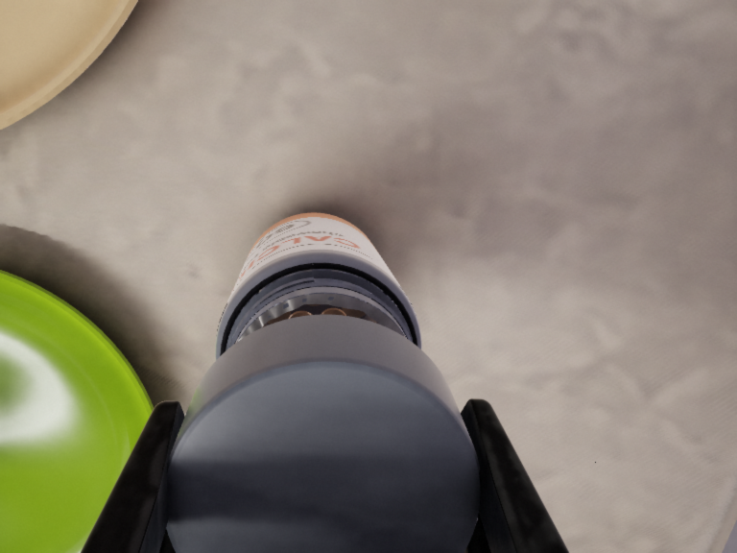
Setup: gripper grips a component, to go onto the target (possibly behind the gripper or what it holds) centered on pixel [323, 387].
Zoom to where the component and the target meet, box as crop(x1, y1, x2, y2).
crop(150, 153, 550, 553)
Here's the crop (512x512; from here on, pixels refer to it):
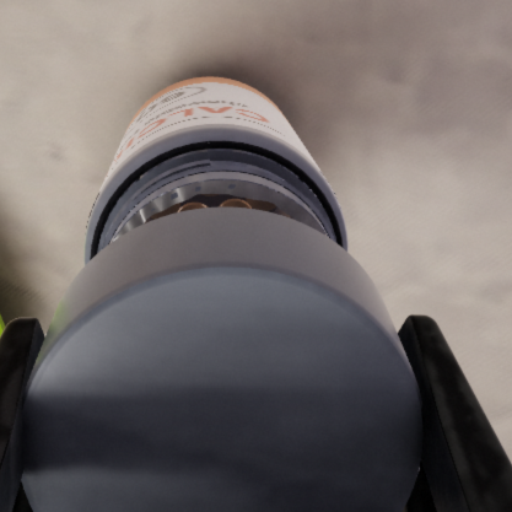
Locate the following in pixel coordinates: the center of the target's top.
[222, 299]
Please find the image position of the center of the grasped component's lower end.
[223, 371]
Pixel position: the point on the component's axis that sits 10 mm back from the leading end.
[223, 413]
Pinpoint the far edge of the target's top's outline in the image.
[231, 412]
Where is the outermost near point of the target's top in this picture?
[212, 179]
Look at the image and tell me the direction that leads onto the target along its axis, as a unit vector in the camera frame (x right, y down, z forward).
[-0.10, -0.21, 0.97]
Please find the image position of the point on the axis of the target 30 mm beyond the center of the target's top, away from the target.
[229, 388]
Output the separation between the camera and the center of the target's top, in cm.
13.6 cm
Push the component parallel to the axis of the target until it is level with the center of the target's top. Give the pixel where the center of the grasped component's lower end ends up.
[218, 311]
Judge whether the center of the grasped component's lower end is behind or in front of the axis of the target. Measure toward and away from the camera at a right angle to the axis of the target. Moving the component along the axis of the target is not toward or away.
Behind
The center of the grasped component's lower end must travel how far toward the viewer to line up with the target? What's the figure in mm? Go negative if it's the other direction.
+2
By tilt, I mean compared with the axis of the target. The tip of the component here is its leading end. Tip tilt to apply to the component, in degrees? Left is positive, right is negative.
+1.9°
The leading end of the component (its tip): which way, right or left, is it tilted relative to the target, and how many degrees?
Right, 1.9°
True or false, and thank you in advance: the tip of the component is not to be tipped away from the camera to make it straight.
False
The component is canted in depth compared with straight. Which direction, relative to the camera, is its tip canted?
Toward the camera
